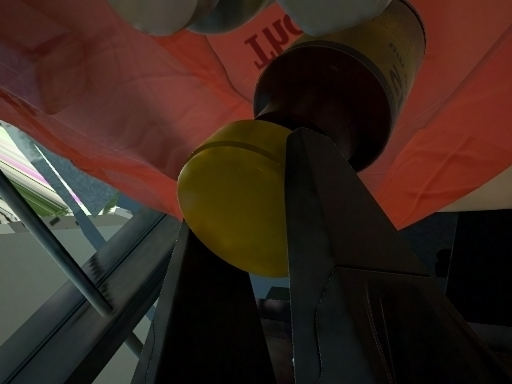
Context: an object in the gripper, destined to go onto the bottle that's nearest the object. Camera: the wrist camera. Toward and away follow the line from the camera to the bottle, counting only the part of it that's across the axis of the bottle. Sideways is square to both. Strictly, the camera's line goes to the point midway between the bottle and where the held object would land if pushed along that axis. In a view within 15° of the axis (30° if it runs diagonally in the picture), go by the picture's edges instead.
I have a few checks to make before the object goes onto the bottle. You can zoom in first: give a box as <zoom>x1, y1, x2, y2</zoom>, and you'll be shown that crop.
<zoom>120, 80, 370, 330</zoom>
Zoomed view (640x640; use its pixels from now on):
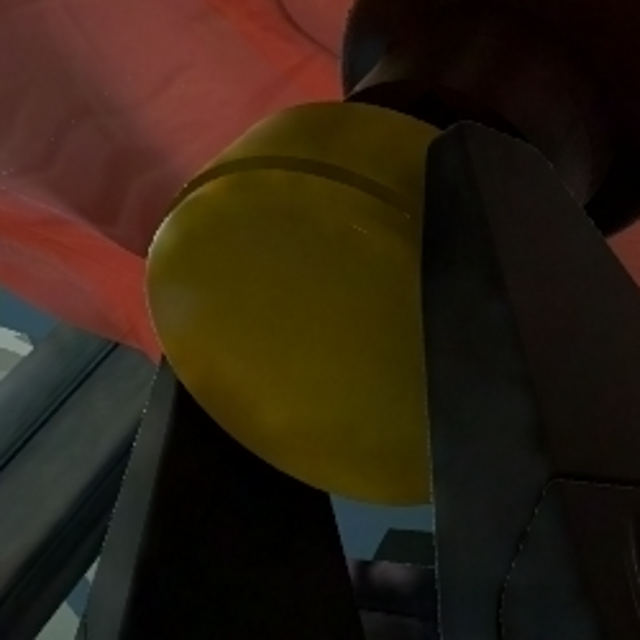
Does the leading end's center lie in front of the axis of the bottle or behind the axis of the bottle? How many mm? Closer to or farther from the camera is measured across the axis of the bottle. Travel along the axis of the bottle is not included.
3 mm in front
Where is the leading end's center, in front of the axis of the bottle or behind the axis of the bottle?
In front
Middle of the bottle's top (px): (430, 202)
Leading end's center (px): (379, 273)
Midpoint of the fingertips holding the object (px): (332, 242)
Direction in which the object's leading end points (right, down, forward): [0.44, -0.60, 0.67]
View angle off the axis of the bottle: 41 degrees
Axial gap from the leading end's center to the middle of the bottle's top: 18 mm
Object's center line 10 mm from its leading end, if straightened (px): (335, 333)
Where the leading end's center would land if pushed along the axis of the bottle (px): (444, 184)
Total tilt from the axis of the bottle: 1 degree
